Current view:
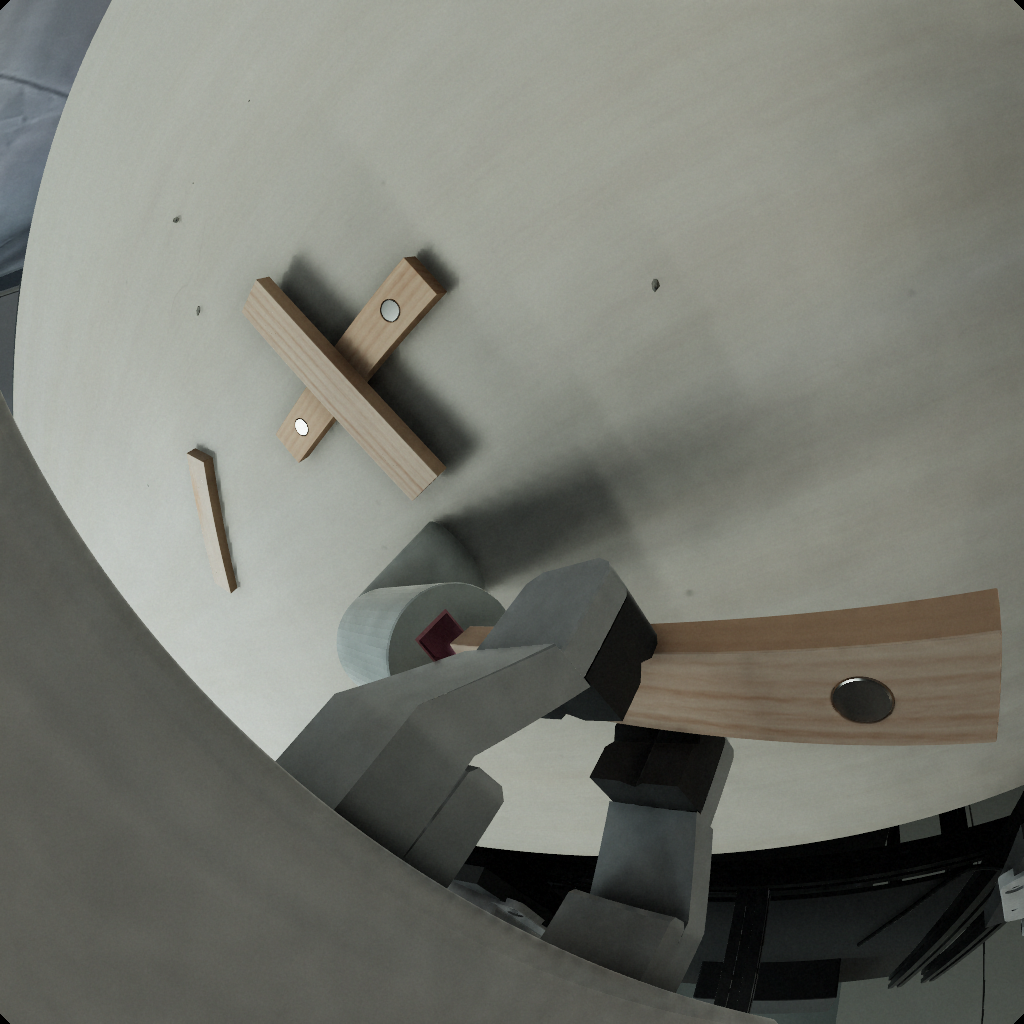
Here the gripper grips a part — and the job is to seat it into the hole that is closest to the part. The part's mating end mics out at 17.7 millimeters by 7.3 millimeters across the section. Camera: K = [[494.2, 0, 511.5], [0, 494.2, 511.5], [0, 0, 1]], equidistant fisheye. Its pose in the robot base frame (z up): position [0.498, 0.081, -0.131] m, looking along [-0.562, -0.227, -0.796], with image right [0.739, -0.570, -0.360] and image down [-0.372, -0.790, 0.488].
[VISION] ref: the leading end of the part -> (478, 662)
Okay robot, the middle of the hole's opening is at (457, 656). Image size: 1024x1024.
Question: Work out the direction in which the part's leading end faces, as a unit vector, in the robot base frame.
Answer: [-0.94, 0.00, -0.33]
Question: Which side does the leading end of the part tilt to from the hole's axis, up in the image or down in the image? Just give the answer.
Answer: Down
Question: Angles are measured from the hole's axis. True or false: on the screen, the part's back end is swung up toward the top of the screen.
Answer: True
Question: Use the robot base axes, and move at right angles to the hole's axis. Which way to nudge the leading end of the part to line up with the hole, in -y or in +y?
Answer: +y
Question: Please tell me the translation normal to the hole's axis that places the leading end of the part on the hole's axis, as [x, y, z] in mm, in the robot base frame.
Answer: [-0.2, 1.8, 0.5]
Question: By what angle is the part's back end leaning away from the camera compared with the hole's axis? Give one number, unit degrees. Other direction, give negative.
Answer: +1.3
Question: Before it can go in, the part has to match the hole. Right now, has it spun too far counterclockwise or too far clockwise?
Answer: clockwise
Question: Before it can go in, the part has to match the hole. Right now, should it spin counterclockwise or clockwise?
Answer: counterclockwise
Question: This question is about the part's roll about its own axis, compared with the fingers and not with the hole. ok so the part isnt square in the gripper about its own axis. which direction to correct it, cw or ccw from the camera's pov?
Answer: ccw
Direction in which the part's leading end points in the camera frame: [-0.58, 0.19, 0.79]
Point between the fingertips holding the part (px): (647, 660)
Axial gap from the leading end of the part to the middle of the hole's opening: 7.8 mm
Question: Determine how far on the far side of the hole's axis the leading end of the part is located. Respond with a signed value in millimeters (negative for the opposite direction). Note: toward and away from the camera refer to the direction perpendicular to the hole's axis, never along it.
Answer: +1.8
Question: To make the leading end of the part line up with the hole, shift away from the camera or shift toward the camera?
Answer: Toward
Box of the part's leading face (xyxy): [448, 625, 505, 698]
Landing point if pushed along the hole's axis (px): (463, 659)
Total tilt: 2.5°
